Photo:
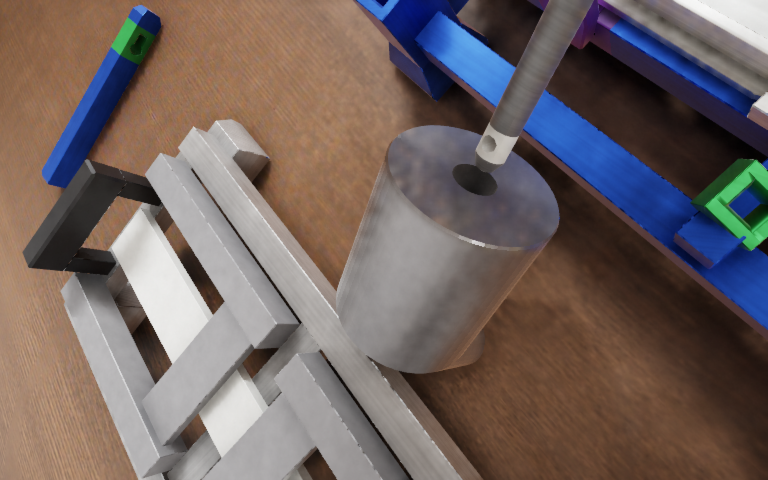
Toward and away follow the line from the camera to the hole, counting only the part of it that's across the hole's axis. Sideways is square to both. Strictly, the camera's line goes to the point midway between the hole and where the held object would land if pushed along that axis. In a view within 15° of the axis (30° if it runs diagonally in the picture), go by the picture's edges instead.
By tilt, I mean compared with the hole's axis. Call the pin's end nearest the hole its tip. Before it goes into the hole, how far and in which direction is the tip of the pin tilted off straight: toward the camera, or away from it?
2.3° toward the camera
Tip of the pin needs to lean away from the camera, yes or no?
Yes
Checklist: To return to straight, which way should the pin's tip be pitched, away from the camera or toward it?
The tip should be pitched 2.3° away from the camera.
